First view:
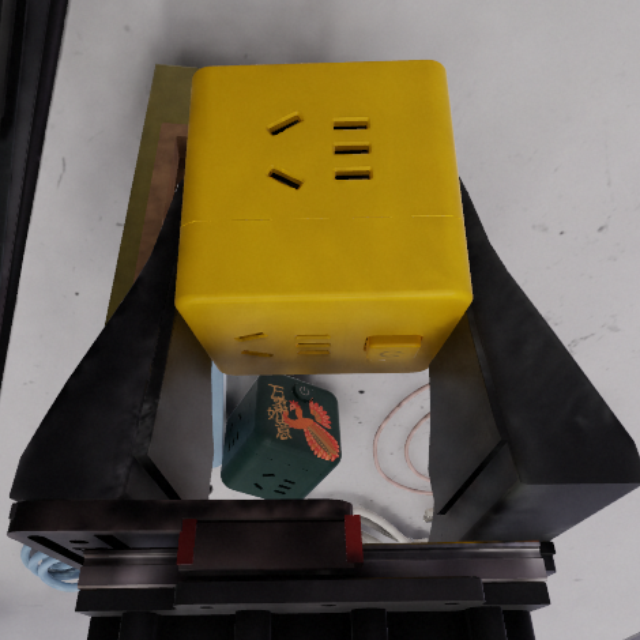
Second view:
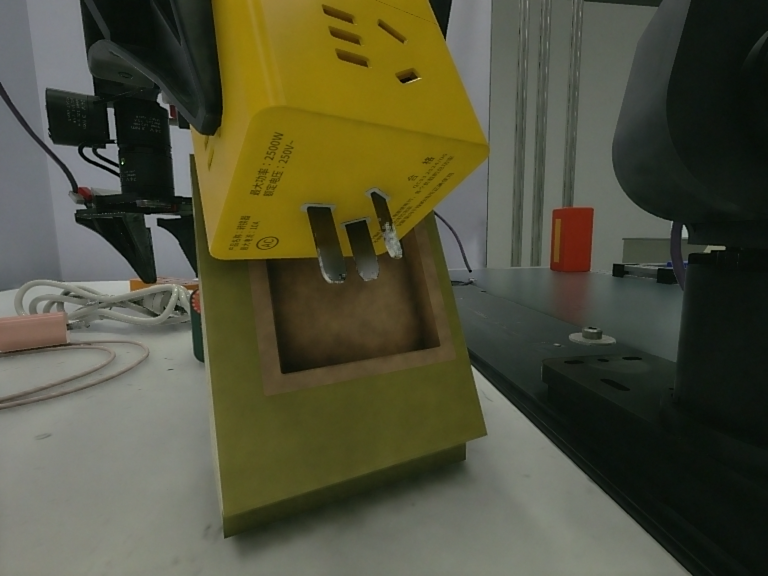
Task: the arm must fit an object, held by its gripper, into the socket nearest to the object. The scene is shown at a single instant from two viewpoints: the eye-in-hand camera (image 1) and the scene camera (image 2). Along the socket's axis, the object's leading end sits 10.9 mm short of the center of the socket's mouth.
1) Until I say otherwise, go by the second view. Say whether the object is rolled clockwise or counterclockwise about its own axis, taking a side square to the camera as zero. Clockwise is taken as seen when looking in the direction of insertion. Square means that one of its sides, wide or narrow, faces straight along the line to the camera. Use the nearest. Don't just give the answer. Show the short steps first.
Across its leading end, its midline runs from [200, 175] to [359, 188]
Square to the camera, that would run from [208, 137] to [359, 221]
So it's rolled about 32° counterclockwise
Answer: counterclockwise

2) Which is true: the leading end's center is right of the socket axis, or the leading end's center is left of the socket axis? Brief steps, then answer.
Leading end at [288, 182], socket at [353, 278]
Gap along the axis ≈ 10.9 mm
Pushed straight in, it lands at [283, 197]
Its miss has a component of 75.5 px left
Scale that way ≈ 2.66 px/mm
Offset = 75.5 / 2.66 = 28.4 mm
Answer: left

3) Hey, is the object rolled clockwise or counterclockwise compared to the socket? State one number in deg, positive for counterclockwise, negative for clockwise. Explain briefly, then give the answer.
Across its leading end, its midline runs from [200, 175] to [359, 188]
Matched to the socket, that would run from [199, 172] to [360, 190]
So it's rolled about 2° counterclockwise
Answer: 2

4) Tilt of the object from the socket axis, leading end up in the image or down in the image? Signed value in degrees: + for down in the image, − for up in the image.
7

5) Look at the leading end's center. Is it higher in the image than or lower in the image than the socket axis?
higher

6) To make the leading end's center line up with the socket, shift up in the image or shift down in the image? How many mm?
27.8 mm down

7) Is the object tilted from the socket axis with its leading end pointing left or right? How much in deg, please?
6 degrees left

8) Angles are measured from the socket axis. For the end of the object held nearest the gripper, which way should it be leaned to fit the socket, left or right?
left

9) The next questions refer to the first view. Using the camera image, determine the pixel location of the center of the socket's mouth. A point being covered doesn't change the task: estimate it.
[256, 210]

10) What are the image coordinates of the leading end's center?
[321, 282]

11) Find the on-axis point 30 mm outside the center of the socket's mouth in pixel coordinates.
[258, 150]

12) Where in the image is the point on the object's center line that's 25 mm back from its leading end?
[321, 245]

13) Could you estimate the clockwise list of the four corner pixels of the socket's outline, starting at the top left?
[176, 135], [344, 150], [346, 293], [152, 280]

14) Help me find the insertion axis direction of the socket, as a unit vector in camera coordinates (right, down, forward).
[-0.09, 0.44, 0.89]

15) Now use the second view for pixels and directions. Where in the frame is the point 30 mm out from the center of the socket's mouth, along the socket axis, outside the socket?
[386, 249]

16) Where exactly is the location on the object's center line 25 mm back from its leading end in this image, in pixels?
[314, 132]

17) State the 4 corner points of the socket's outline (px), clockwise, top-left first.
[258, 204], [409, 206], [441, 346], [281, 374]

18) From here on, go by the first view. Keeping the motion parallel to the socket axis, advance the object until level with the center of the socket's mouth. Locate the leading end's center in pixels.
[317, 299]

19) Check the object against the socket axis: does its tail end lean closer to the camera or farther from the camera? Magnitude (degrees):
6 degrees closer

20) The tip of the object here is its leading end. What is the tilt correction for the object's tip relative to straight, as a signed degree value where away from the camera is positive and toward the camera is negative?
-6°

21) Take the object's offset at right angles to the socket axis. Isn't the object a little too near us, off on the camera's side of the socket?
Yes
